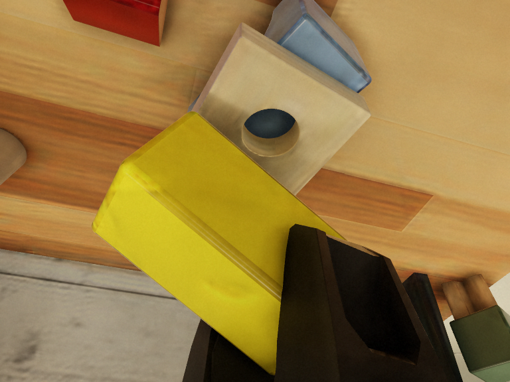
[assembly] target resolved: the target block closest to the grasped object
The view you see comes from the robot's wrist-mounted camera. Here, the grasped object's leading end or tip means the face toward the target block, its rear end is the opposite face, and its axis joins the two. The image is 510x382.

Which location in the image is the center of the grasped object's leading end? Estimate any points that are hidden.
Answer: (255, 210)

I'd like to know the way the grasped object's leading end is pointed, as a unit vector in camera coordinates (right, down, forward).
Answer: [0.39, -0.54, 0.75]

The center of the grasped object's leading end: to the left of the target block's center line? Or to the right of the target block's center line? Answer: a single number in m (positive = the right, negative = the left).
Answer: -0.005

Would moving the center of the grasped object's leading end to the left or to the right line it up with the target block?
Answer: right

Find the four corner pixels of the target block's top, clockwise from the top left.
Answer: (240, 34), (374, 115), (289, 204), (171, 152)

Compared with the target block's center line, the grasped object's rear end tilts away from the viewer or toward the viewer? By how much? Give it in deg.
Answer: 9.1° toward

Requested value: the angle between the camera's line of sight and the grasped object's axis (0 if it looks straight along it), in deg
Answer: 43.9

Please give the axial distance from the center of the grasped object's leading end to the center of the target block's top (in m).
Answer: 0.020

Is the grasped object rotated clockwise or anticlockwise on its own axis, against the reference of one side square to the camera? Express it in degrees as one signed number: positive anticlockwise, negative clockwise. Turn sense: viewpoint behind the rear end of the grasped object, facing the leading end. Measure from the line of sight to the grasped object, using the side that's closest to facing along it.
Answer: -8.6

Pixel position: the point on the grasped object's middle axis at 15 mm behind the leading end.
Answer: (232, 244)

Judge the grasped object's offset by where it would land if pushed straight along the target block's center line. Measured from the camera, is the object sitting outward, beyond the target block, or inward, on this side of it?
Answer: Outward

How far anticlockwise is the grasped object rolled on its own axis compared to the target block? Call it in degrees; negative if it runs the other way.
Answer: -1.4

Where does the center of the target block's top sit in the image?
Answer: (269, 134)

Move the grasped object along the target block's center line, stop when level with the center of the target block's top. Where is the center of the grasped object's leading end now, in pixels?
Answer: (255, 165)

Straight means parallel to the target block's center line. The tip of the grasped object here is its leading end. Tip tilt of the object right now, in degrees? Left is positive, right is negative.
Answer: -23.2°

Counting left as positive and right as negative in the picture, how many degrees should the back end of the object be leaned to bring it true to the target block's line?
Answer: -23.2°
